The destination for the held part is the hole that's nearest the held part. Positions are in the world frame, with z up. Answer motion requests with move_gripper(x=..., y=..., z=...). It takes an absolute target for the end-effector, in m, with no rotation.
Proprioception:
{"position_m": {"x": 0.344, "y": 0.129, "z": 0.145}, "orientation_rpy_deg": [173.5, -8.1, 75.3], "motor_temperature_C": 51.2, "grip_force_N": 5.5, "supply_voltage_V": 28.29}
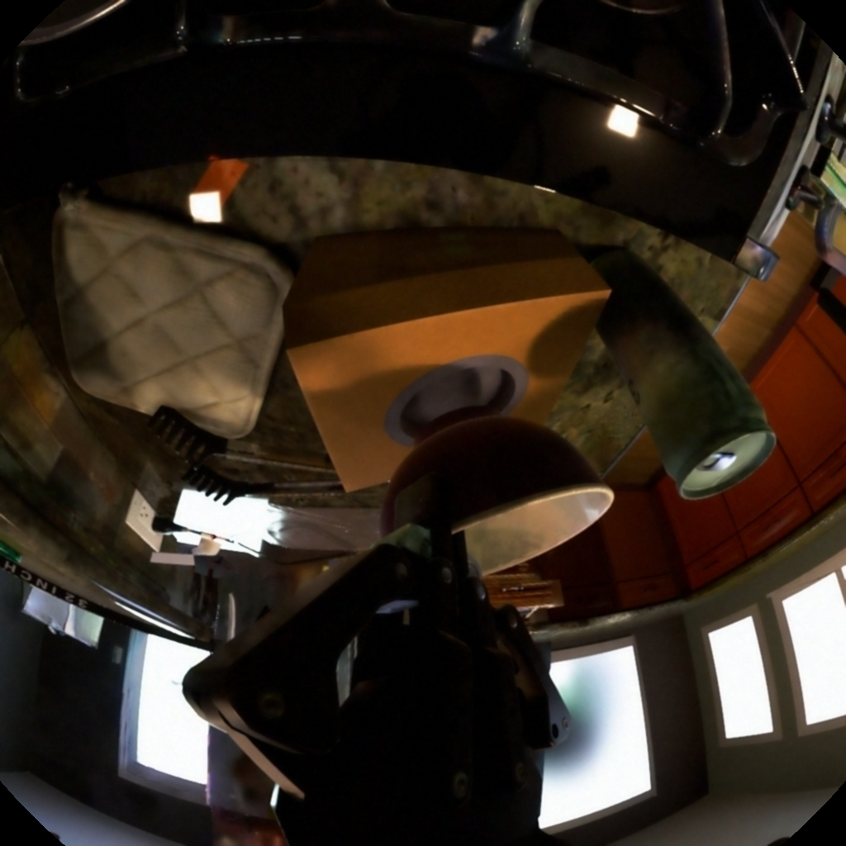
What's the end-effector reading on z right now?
0.145 m

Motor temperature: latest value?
51.2 C
